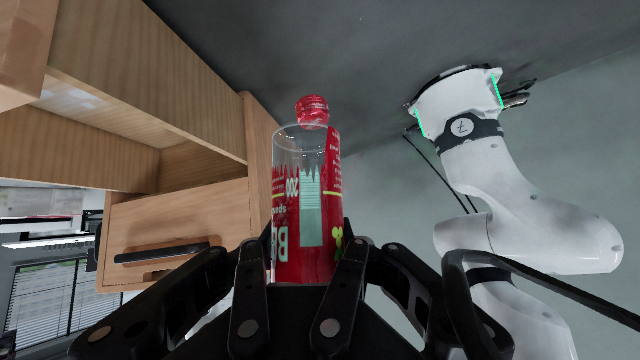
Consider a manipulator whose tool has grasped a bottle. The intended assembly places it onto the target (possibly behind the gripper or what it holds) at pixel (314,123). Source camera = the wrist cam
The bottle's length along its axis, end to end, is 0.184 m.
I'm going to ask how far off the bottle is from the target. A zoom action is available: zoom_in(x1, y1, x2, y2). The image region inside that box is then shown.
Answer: zoom_in(230, 60, 420, 250)
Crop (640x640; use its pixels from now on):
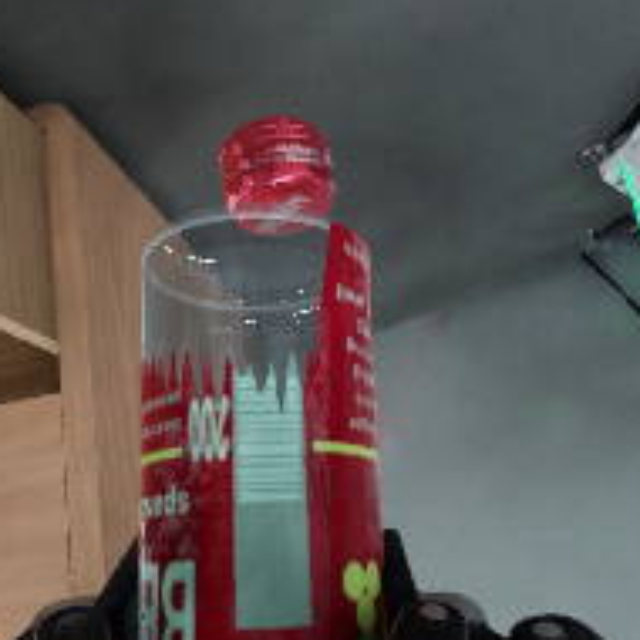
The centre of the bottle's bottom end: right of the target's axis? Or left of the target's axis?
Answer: Left
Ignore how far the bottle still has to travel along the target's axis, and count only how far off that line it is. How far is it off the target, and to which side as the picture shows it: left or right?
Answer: 7.9 mm to the left
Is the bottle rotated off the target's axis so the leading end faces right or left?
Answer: Right
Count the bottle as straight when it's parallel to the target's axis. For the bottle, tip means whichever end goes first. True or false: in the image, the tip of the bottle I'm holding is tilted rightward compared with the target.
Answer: True
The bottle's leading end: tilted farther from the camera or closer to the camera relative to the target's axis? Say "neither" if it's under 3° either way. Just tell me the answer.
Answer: neither
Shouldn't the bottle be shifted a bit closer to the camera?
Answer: No
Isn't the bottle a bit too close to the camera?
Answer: Yes
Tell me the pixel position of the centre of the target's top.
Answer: (283, 214)
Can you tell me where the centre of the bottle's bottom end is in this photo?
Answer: (256, 252)
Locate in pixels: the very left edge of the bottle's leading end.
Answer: (153, 256)
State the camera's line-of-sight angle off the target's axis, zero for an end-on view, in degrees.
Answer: 61°
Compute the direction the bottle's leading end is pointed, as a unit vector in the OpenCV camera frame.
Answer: [-0.03, -0.97, 0.23]
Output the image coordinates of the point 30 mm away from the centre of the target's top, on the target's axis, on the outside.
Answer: (299, 326)
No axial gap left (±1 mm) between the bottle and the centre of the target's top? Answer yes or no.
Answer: No
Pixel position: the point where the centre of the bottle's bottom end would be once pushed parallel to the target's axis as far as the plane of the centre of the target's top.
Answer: (250, 211)
